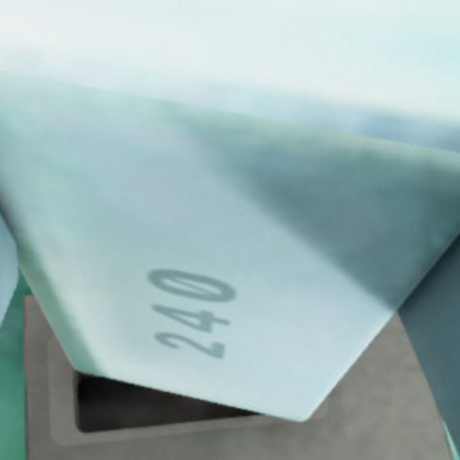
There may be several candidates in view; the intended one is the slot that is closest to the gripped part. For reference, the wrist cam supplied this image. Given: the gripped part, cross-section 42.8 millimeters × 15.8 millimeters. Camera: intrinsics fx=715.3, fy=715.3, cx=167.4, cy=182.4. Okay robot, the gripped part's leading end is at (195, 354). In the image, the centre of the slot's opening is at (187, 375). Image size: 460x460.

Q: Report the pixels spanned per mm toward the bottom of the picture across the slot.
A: 5.1
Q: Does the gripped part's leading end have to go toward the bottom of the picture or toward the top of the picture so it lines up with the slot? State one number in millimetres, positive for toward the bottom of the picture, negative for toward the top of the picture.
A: 0.3
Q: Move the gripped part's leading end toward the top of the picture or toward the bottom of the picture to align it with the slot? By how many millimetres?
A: Down, 0.3 mm
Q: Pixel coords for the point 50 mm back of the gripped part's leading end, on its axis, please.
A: (202, 243)
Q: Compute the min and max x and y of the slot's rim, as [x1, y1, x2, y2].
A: [70, 321, 306, 434]
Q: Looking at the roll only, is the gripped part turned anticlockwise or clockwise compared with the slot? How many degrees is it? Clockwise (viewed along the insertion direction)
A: Clockwise, 19.4°
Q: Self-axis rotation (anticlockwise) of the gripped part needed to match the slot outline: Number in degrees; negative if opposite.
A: 19.4
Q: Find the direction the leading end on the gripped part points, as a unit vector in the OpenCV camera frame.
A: [0.02, 0.48, 0.88]
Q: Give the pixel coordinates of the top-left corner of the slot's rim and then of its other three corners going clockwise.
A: (70, 340), (288, 321), (306, 409), (75, 434)
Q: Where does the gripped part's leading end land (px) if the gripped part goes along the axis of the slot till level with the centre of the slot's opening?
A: (187, 373)
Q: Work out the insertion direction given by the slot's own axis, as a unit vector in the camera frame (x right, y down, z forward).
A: [-0.07, 0.47, 0.88]
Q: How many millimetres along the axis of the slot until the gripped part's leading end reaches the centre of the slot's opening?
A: Can't tell exactly when looking along the axis: probably 10 to 25 mm. A look from the side would help.
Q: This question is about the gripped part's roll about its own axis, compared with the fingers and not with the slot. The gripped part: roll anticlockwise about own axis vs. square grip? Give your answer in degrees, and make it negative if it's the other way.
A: -11.0
